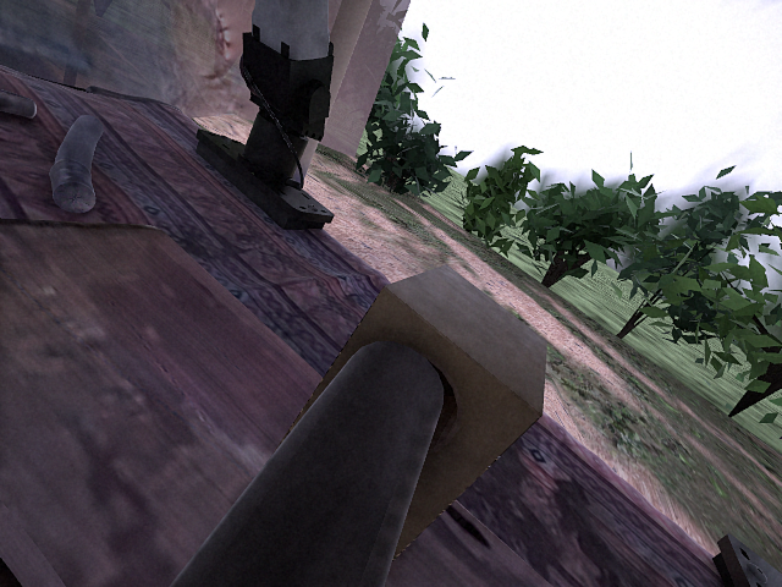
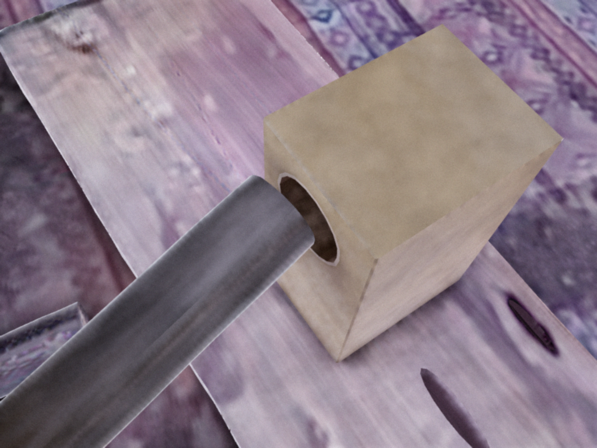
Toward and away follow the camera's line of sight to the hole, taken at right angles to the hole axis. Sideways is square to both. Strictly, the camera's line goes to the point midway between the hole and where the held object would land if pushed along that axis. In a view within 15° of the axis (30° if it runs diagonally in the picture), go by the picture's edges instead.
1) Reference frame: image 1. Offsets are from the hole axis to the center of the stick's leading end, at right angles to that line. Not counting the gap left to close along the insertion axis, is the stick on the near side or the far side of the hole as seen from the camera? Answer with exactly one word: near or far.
near
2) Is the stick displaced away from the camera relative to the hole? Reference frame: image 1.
No
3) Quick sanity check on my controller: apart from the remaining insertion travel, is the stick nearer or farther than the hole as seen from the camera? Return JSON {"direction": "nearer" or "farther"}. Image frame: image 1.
{"direction": "nearer"}
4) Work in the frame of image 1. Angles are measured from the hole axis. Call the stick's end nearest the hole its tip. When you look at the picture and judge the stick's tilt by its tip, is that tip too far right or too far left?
The tip is too far left.
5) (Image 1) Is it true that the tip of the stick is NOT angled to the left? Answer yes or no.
no
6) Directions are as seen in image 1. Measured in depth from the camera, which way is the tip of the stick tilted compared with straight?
Toward the camera
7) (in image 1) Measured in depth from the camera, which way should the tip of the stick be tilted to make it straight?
Away from the camera
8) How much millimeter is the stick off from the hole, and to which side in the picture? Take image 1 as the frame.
4.4 mm to the left
